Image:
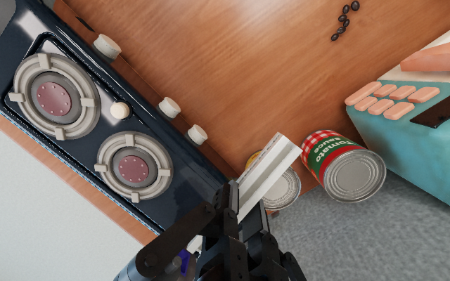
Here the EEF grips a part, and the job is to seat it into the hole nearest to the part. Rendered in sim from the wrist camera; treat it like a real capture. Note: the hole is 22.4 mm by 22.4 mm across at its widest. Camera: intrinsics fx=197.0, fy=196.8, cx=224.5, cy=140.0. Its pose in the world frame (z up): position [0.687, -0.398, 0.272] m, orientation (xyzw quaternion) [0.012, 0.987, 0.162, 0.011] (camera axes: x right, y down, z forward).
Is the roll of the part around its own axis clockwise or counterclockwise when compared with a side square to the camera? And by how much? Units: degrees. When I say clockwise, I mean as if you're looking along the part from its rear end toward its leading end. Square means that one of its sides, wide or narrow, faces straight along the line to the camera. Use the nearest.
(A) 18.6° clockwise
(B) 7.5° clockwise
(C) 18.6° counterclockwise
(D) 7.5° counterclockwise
C

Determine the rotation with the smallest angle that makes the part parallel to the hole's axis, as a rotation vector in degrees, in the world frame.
[-4, 4, -9]

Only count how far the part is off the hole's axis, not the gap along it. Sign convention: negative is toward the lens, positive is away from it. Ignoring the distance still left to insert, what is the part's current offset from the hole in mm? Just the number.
-8

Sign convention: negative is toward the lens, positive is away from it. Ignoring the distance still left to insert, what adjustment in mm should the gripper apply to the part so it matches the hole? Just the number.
8

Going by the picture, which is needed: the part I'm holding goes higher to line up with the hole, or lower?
higher

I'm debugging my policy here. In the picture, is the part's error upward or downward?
Downward

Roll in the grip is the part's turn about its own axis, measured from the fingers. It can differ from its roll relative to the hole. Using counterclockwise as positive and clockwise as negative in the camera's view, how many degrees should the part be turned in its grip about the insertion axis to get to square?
+8.9°

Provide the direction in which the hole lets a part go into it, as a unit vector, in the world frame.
[0.75, 0.66, 0.00]

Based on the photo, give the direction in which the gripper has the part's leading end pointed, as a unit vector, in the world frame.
[0.63, 0.77, 0.10]

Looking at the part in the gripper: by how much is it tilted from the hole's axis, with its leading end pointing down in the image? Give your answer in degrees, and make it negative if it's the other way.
10.8

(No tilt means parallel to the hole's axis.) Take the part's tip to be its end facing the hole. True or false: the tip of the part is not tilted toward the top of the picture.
True

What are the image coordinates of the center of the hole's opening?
[178, 257]

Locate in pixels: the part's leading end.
[197, 247]

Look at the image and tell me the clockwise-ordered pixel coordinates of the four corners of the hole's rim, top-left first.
[173, 242], [188, 254], [184, 274], [167, 261]

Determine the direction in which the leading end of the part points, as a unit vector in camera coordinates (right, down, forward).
[-0.61, 0.77, 0.17]

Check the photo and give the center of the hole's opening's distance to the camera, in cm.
24.4 cm

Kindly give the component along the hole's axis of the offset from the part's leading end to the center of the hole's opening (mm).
32 mm

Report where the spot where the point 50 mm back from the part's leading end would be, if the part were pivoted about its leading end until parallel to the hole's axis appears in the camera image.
[236, 219]

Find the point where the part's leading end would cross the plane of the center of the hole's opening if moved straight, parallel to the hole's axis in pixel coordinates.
[175, 264]

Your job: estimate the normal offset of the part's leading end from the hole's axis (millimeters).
9 mm

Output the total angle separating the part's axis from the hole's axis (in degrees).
10.8°
